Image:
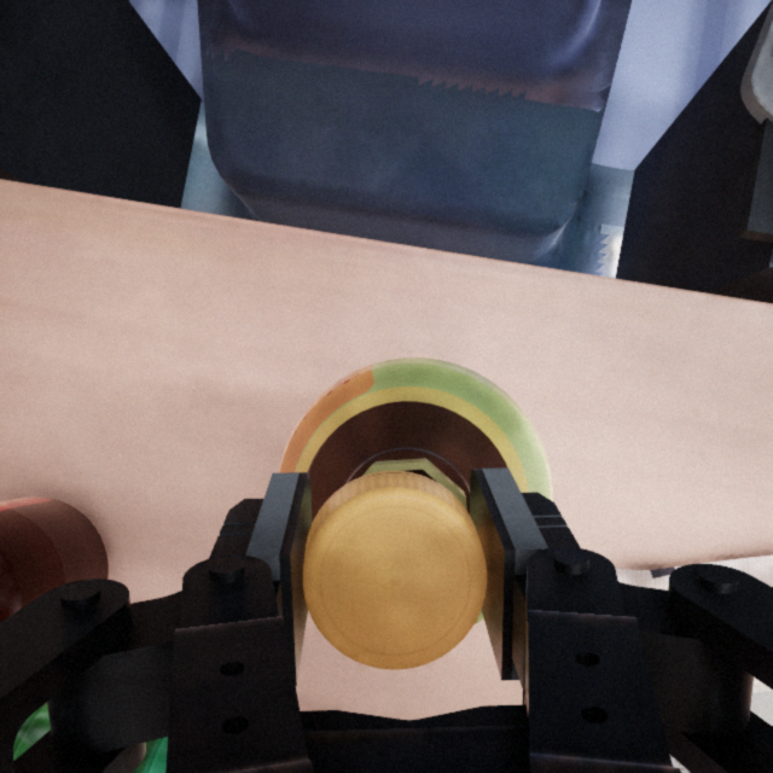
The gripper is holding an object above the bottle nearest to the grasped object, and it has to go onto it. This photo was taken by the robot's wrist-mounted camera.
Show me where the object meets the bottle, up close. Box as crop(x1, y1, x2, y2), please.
crop(240, 380, 550, 690)
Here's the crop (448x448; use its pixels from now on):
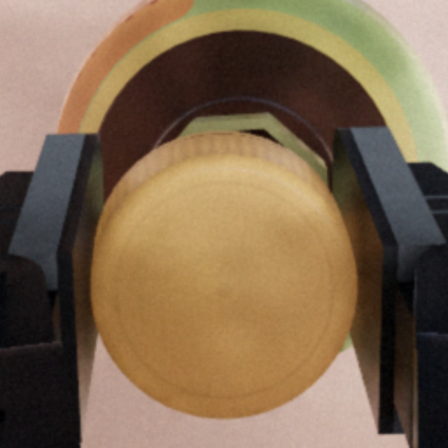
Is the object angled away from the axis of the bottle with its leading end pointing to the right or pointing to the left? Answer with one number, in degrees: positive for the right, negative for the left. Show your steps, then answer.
Leading end at (220, 255)
10 mm back along its center line: (223, 275)
If it were straight, that would be at (216, 269)
The difference has a component of 7.1 px to the right
At about 8.5 px/mm, that's 7.1 / 8.5 = 0.8 mm
Its rear end leans asin(0.8 / 10) = 5° that way, so its leading end points to the left
So: -5
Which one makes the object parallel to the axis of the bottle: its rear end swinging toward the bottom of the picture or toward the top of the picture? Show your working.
Leading end at (220, 255)
10 mm back along its center line: (223, 275)
If it were straight, that would be at (216, 269)
The difference has a component of 6.1 px toward the bottom of the picture
At about 8.57 px/mm, that's 6.1 / 8.57 = 0.7 mm
Its rear end leans asin(0.7 / 10) = 4° that way, so its leading end points toward the top of the picture
So: Up
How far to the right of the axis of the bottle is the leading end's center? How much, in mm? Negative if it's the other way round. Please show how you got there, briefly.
Leading end at (220, 255), bottle at (235, 214)
Gap along the axis ≈ 5.1 mm
Pushed straight on, it lands at (222, 248)
Its miss has a component of 12.9 px to the left
Scale that way ≈ 7.68 px/mm
Offset = 12.9 / 7.68 = 1.7 mm
So: -1.7
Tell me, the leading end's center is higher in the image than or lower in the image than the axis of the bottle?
Lower
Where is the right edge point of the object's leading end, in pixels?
(346, 253)
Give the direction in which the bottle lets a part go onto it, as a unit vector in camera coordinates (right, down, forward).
[0.06, 0.04, 1.00]
